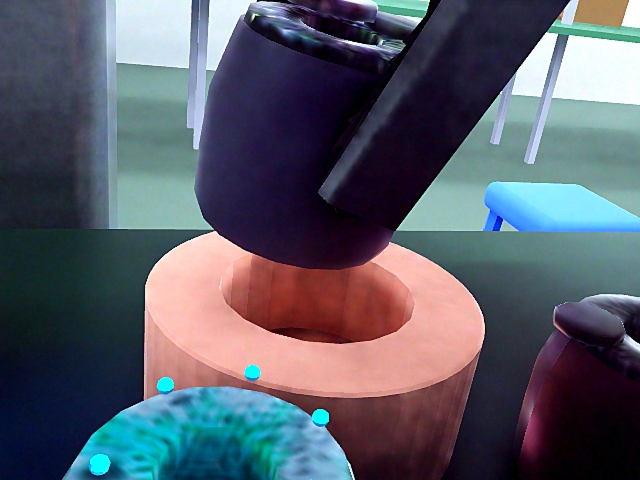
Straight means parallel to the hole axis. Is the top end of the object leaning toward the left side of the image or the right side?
Right side

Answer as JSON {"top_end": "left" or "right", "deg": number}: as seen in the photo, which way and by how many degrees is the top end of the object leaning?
{"top_end": "right", "deg": 8}

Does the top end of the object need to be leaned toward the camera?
No

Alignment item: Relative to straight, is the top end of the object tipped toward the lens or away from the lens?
The top end is tipped 5° toward the lens.

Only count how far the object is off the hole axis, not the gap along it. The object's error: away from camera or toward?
Toward the camera.

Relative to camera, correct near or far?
Far

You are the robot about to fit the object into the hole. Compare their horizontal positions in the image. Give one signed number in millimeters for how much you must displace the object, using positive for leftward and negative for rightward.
-8.8 mm
